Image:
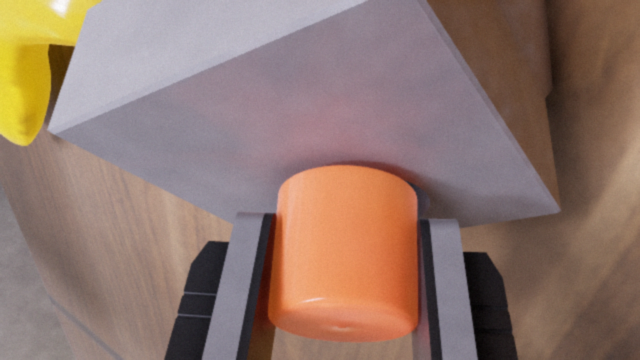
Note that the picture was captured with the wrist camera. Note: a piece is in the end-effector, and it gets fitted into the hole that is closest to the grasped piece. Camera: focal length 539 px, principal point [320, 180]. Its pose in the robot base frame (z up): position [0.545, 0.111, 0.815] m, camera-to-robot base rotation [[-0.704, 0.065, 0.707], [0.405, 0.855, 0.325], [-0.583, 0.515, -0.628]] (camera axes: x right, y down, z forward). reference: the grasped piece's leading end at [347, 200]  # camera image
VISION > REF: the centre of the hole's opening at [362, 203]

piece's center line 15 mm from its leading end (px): [344, 272]
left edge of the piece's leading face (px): [278, 197]
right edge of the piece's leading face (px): [416, 202]
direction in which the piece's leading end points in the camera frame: [0.06, -0.87, 0.49]
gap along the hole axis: 2.9 mm
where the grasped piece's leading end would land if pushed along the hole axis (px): [347, 186]
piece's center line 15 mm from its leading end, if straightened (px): [343, 274]
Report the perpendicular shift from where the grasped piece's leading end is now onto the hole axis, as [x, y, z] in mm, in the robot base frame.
[2.8, 6.8, -4.5]
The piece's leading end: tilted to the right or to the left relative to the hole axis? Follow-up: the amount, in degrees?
0.2° left
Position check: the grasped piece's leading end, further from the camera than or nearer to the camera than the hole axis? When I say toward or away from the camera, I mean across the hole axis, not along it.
nearer
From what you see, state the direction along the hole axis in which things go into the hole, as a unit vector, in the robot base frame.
[0.21, -0.60, -0.77]
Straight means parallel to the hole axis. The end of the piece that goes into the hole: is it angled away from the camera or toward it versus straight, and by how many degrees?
Away from the camera, 2.9°
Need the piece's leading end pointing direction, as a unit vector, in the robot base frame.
[0.24, -0.56, -0.79]
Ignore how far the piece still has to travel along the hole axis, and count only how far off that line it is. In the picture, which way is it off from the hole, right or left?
left
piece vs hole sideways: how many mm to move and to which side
3.0 mm, right
